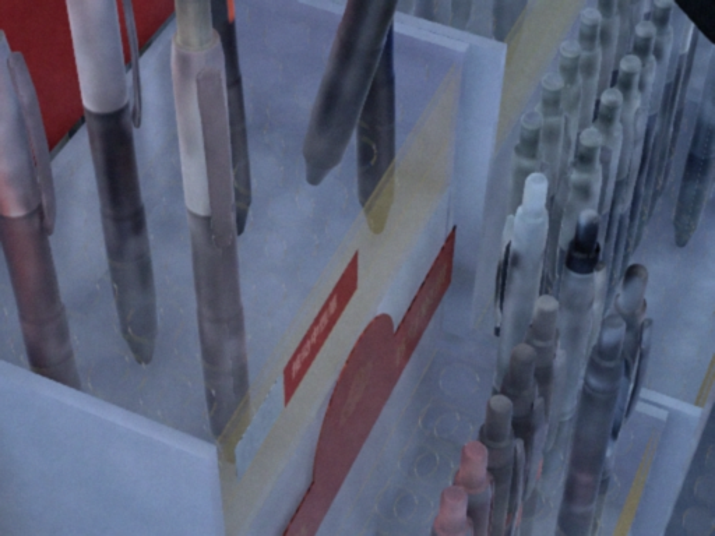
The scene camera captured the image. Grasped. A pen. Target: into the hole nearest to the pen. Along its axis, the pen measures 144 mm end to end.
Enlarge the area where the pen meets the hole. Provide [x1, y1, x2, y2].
[220, 70, 400, 250]
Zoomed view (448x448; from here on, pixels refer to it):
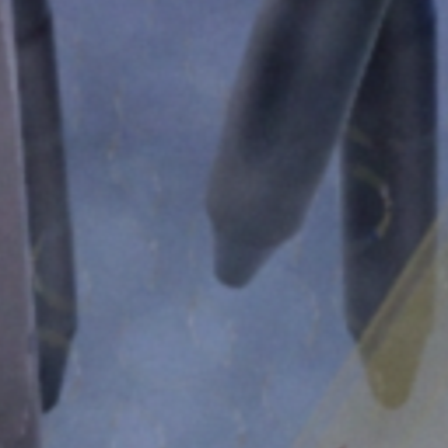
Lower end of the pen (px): (231, 277)
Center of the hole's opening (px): (254, 311)
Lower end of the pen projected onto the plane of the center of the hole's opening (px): (230, 305)
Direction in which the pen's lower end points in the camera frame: [-0.21, 0.49, 0.85]
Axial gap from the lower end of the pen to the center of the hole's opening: 4 mm
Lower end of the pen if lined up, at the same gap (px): (255, 283)
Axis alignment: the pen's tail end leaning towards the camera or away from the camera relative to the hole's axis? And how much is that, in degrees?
Towards, 10.9 degrees
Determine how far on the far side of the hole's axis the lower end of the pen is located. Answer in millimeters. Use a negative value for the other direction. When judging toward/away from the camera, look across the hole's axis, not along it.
1
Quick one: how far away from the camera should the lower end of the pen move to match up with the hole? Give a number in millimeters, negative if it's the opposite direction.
-1
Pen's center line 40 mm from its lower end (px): (312, 36)
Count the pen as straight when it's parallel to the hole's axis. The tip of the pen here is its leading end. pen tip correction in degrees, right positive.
9.8
